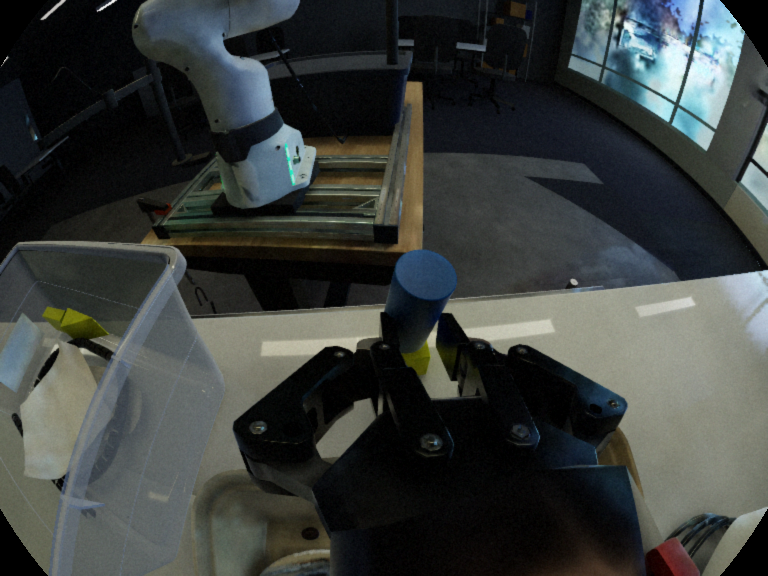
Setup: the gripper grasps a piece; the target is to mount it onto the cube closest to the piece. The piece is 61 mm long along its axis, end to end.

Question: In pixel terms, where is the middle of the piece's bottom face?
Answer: [403, 331]

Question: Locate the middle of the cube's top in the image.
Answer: [404, 340]

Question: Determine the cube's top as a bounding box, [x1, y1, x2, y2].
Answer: [379, 319, 431, 363]

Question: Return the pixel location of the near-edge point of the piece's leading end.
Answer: [401, 353]

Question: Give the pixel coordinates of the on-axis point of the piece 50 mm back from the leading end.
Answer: [422, 286]

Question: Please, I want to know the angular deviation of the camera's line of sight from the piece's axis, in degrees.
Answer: 28°

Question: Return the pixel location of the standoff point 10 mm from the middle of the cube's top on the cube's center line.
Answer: [405, 332]

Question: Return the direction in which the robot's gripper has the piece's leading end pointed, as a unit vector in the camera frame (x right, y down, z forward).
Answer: [-0.13, 0.56, 0.82]

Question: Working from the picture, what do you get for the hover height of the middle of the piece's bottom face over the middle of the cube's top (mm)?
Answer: 4.0 mm

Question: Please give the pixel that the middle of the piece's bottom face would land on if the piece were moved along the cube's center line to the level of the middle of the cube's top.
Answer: [403, 335]

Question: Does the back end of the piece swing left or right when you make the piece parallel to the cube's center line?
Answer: Left

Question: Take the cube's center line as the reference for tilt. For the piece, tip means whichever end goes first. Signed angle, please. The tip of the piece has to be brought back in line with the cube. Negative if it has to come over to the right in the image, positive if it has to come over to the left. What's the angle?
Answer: -9°

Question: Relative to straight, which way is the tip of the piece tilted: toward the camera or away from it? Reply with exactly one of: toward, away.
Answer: away

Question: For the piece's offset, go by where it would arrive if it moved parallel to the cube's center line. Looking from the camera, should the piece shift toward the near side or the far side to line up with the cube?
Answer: Near side
